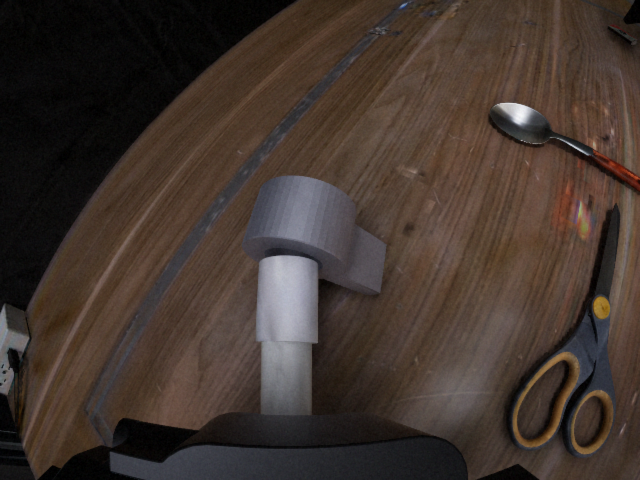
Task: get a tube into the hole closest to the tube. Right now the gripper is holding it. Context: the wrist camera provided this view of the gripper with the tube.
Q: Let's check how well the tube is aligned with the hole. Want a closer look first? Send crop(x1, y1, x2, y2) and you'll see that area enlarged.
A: crop(150, 250, 370, 470)
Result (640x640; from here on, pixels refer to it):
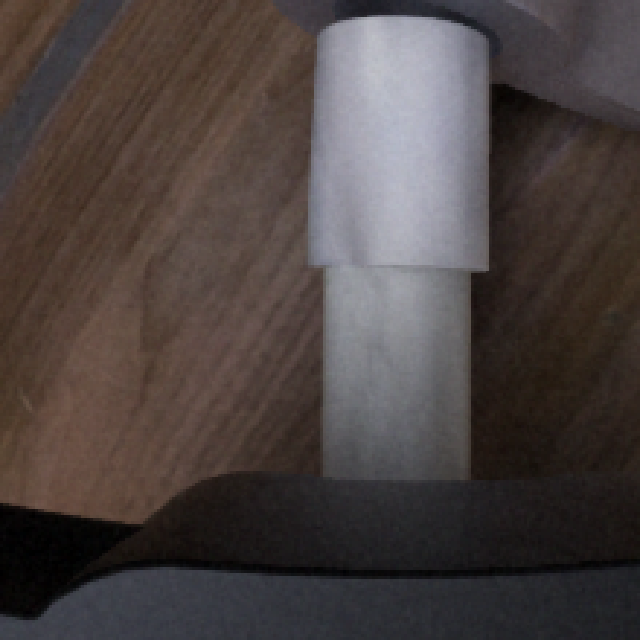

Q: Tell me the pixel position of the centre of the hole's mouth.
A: x=417, y=31

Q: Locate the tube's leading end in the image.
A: x=403, y=42

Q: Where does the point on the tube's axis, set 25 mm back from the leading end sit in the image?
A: x=399, y=168

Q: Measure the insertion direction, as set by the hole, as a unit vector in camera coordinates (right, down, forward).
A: [0.20, -0.90, 0.39]

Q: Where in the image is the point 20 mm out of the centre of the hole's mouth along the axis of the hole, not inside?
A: x=393, y=126

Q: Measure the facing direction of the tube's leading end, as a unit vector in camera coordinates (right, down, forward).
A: [0.00, -0.93, 0.37]

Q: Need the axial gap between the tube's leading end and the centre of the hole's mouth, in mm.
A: 3.5

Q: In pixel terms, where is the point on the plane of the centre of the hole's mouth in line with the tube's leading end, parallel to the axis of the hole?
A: x=407, y=25

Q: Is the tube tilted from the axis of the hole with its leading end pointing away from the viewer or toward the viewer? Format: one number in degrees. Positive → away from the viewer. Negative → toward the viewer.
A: 0

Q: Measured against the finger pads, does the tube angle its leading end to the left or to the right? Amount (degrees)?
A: 0°

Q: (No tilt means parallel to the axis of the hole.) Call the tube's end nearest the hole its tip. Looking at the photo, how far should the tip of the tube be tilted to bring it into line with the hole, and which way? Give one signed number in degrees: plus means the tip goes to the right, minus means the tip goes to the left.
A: 12°

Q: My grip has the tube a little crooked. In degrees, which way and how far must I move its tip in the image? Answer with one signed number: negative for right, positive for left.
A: -12°
